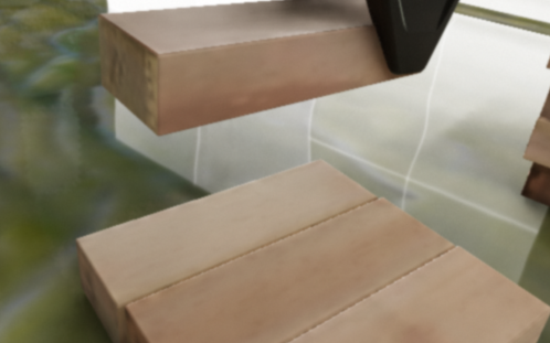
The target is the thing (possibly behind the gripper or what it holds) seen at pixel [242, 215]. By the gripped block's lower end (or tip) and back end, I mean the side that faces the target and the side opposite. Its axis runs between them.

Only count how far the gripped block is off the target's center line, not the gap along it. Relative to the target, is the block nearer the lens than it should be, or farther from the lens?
Farther
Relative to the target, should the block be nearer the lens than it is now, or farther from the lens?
Nearer
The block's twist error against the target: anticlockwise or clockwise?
The twist error is anticlockwise.
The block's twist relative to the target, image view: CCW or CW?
CCW
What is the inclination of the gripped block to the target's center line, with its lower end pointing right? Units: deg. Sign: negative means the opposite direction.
-1
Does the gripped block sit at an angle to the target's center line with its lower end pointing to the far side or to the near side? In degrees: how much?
0°
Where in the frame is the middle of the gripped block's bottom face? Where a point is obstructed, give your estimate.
(280, 78)
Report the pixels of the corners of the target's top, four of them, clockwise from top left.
(72, 238), (321, 157), (380, 197), (116, 309)
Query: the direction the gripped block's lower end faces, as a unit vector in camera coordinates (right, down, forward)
[-0.11, 0.87, 0.49]
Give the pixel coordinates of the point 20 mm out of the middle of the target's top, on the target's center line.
(247, 146)
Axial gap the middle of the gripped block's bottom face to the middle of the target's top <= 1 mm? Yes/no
No
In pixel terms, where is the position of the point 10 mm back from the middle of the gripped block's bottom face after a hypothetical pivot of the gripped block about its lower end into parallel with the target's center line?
(285, 36)
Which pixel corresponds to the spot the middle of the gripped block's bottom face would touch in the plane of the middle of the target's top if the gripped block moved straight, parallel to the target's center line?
(268, 202)
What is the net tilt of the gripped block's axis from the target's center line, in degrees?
1°
